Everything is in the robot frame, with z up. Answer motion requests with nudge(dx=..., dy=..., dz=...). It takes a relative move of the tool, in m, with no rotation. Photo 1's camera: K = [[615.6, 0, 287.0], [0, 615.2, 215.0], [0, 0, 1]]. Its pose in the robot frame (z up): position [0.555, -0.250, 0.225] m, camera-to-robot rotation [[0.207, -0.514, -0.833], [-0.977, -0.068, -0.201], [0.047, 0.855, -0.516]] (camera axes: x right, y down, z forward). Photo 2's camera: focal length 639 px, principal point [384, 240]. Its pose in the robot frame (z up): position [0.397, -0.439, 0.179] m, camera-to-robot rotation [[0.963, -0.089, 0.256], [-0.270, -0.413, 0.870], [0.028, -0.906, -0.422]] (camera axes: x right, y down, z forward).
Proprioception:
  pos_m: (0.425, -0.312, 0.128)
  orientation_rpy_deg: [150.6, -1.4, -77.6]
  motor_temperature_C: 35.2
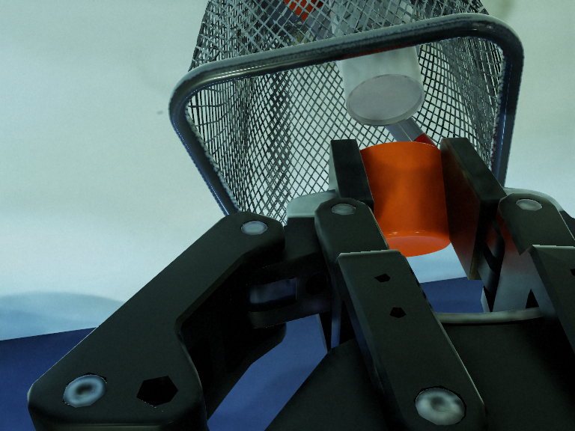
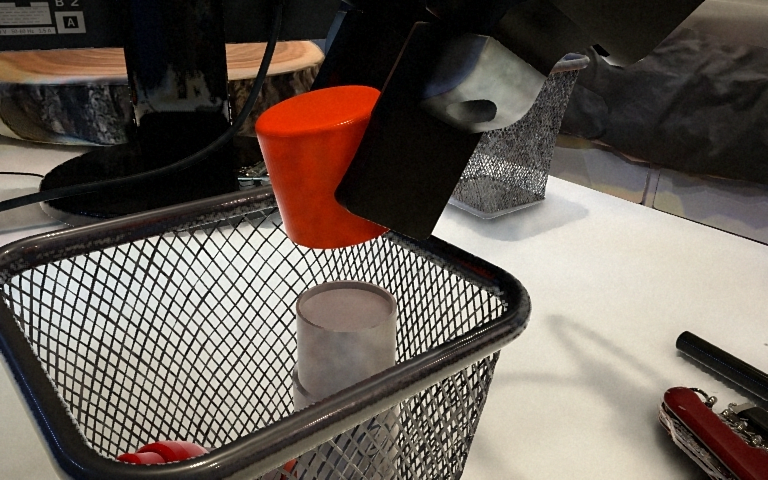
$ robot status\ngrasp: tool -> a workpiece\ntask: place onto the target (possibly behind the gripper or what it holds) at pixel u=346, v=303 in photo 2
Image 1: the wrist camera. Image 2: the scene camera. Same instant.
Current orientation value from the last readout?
[150.6, -1.4, -77.6]
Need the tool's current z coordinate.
0.128
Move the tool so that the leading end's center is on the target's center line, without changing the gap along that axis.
nudge(dx=0.000, dy=-0.001, dz=0.000)
